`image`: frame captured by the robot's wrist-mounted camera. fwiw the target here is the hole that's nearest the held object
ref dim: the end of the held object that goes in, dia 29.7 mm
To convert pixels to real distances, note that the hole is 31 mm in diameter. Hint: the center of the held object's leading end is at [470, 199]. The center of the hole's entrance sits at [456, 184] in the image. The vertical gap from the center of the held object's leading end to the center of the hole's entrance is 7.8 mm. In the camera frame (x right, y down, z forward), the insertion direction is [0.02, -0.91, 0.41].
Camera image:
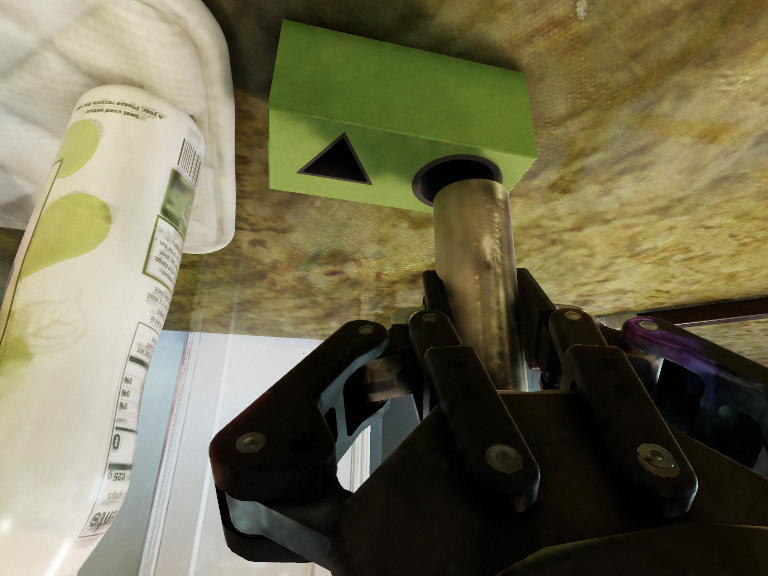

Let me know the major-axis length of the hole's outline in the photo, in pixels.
77
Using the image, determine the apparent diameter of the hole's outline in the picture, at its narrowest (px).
46
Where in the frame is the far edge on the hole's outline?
[458, 206]
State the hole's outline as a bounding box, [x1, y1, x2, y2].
[418, 159, 495, 206]
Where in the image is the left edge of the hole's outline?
[418, 188]
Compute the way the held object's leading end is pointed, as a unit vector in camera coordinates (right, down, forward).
[0.01, -0.94, 0.35]
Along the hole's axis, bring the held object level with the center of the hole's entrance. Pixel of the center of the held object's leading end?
[469, 183]
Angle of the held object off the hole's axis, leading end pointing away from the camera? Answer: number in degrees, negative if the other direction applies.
-4
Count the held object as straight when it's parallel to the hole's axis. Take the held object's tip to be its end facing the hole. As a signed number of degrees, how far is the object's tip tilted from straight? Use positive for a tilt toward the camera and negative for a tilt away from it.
+4°
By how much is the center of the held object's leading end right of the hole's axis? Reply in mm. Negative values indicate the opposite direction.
5.2
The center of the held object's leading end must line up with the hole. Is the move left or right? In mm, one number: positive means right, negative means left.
-5.2
